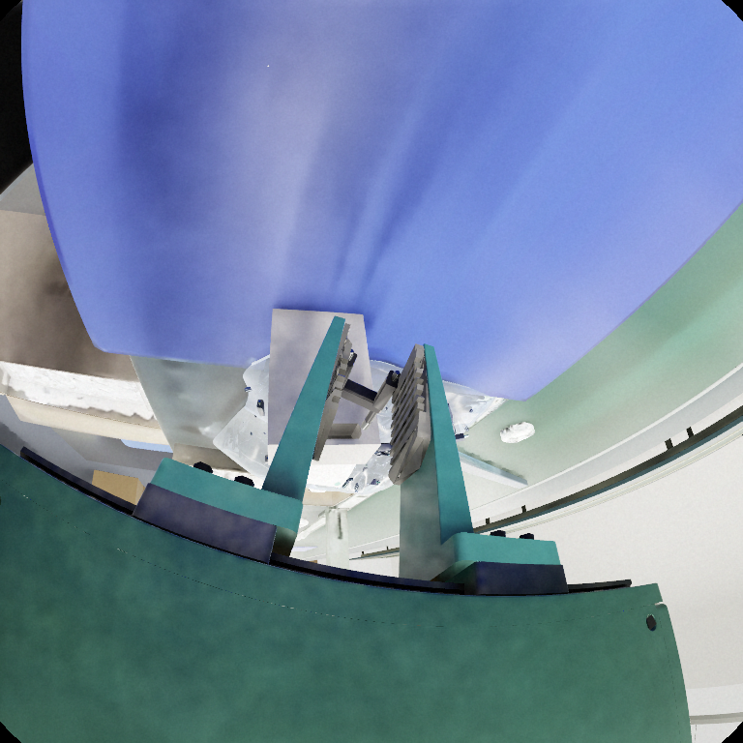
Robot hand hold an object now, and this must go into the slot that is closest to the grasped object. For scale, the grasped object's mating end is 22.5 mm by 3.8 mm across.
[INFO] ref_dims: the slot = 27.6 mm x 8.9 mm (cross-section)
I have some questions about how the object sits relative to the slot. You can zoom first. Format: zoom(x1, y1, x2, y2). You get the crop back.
zoom(280, 320, 420, 460)
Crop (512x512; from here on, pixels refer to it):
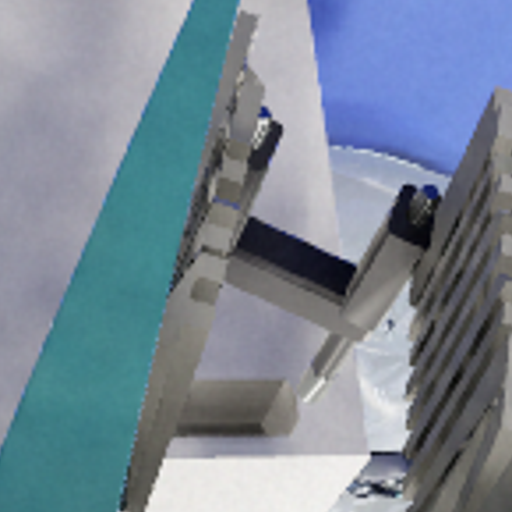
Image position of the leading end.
(243, 365)
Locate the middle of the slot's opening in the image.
(204, 407)
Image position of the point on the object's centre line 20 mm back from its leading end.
(278, 292)
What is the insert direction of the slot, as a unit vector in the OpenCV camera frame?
[-0.25, 0.53, 0.81]
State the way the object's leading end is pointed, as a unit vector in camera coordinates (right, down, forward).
[-0.27, 0.54, 0.80]
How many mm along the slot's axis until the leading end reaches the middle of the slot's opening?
16.4 mm
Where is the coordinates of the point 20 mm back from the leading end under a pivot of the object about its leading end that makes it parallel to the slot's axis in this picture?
(276, 295)
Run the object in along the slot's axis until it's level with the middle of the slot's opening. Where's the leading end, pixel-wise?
(221, 412)
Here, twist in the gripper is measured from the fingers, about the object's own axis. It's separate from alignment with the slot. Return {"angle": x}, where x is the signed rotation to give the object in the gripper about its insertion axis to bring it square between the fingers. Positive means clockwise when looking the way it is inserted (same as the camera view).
{"angle": -11}
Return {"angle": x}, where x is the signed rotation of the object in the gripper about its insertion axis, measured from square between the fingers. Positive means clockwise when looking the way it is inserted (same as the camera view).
{"angle": 11}
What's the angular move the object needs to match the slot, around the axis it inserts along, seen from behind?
27 degrees counterclockwise
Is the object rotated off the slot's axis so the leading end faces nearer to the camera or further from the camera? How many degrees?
Nearer, 1°
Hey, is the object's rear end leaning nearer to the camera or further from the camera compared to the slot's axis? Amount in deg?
Further, 1°
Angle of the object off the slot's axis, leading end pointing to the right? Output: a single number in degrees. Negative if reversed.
0
